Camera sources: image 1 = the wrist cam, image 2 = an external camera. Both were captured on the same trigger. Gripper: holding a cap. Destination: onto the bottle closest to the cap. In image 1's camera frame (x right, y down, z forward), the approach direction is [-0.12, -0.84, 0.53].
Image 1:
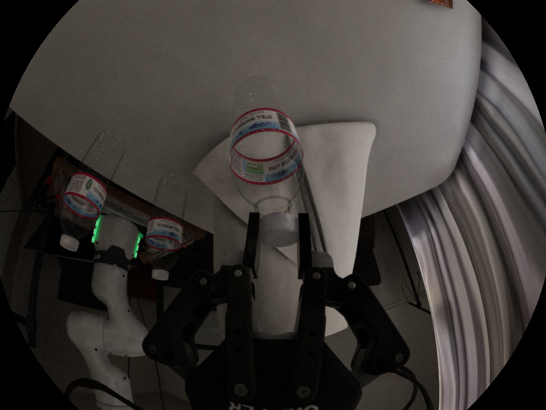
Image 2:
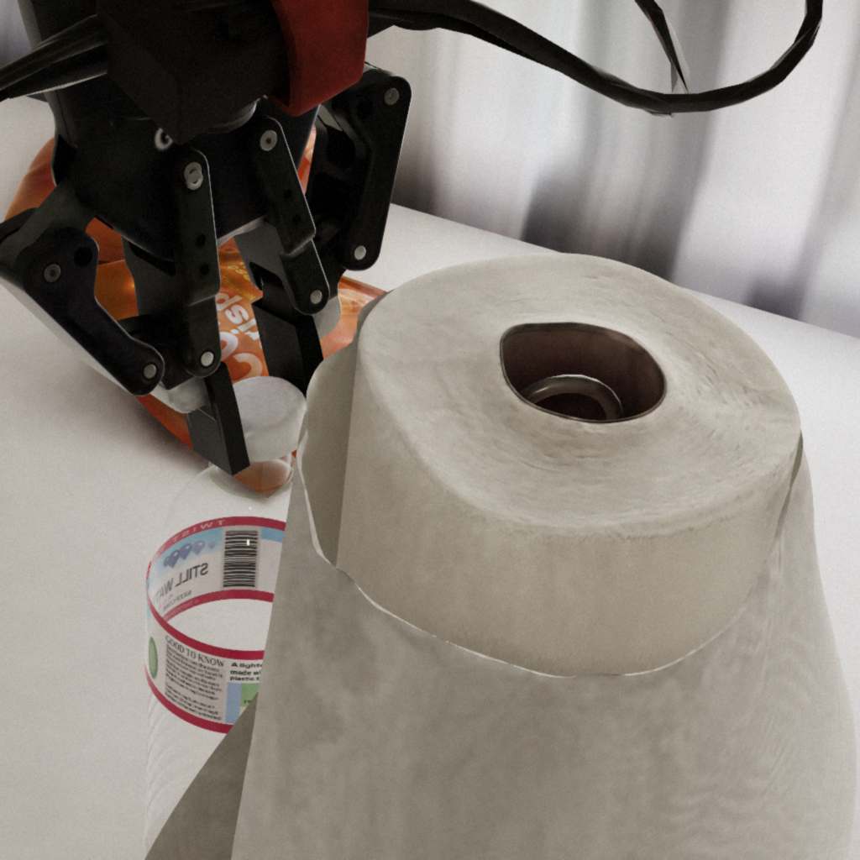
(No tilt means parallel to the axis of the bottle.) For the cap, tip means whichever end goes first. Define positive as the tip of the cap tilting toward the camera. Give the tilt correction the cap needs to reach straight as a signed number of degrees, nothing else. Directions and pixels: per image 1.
5.6
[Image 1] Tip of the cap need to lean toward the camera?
Yes
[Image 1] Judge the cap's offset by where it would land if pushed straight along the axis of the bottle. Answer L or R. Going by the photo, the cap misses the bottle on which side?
R
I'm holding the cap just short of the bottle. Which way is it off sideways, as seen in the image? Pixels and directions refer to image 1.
Right.
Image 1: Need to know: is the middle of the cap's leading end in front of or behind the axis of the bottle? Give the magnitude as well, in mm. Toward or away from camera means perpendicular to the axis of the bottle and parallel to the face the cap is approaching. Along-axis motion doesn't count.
0.7 mm behind
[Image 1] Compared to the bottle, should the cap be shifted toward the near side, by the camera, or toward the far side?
Toward the near side, 0.7 mm.
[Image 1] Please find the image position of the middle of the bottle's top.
[274, 220]
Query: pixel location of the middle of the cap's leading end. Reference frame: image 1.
[279, 223]
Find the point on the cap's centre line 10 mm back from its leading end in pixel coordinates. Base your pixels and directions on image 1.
[279, 236]
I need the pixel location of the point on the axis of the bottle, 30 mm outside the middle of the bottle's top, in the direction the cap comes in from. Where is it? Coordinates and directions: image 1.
[280, 262]
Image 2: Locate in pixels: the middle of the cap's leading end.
[263, 432]
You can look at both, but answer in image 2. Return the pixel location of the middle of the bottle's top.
[255, 441]
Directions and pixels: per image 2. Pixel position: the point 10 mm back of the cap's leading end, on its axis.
[259, 406]
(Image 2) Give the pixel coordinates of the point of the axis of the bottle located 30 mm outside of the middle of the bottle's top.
[259, 361]
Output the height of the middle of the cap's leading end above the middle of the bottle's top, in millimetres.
2.6
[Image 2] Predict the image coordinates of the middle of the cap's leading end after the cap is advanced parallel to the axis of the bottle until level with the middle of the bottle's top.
[263, 439]
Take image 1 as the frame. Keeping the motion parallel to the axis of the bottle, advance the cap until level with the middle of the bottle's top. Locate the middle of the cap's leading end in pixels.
[278, 220]
